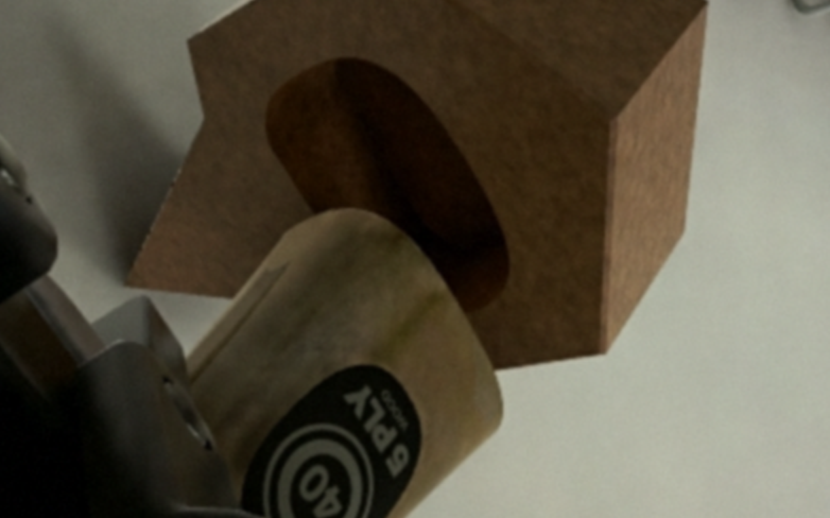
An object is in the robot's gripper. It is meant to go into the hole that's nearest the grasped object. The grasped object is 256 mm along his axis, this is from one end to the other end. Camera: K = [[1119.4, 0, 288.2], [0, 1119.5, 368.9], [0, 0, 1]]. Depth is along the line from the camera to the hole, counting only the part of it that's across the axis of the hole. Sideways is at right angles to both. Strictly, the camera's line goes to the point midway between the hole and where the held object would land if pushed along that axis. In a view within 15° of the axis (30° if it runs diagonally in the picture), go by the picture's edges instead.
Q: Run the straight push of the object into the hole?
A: Not yet. Swing the object's back end 3 degrees right, pivoting on its leading end. Move the object 11.3 mm left and 7.0 mm towards the camera. Then slide it straight in.

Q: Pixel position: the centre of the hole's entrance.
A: [388, 196]

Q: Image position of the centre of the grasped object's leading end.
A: [398, 328]

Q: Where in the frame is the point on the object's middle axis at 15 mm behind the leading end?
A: [328, 400]

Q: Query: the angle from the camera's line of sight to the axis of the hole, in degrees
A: 46

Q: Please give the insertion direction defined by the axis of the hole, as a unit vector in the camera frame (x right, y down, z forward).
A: [0.55, -0.62, 0.56]

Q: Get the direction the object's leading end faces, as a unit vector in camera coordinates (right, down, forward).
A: [0.58, -0.56, 0.59]

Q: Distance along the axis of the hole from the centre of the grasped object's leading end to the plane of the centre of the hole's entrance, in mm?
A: 8.5 mm

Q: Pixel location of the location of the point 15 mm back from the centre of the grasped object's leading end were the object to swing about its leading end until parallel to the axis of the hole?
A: [332, 407]

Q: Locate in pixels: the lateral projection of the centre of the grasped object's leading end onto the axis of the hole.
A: [351, 235]

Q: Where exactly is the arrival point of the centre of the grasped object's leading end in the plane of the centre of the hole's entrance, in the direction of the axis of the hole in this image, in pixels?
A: [432, 287]
